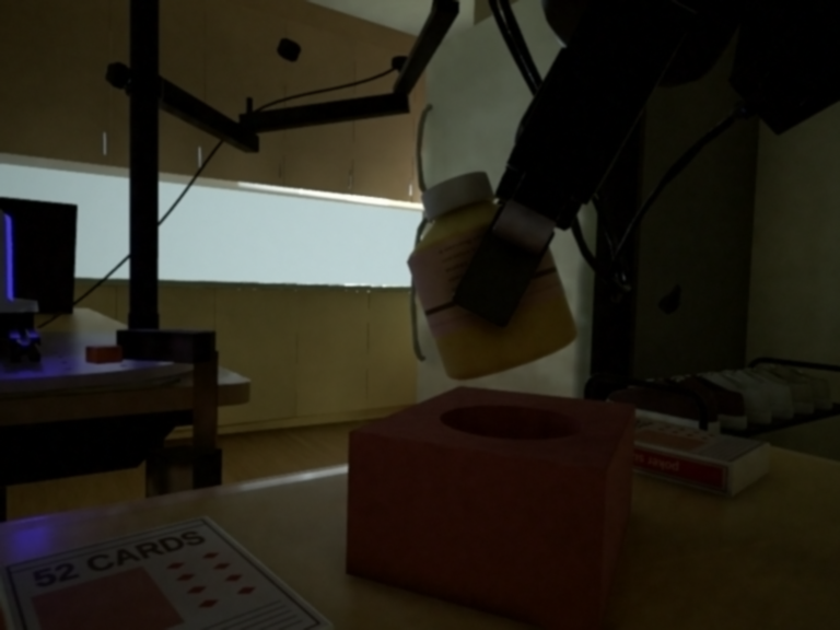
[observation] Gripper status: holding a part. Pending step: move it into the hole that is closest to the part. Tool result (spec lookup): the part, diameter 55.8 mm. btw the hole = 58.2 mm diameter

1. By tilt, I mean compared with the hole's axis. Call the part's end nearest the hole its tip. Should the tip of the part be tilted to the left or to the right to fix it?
The tip should be tilted to the left.

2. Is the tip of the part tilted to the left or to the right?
The tip is tilted to the right.

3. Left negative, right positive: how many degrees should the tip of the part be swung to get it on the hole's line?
-21°

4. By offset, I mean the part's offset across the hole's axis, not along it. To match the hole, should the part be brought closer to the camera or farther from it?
Farther

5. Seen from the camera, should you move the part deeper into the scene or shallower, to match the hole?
Deeper
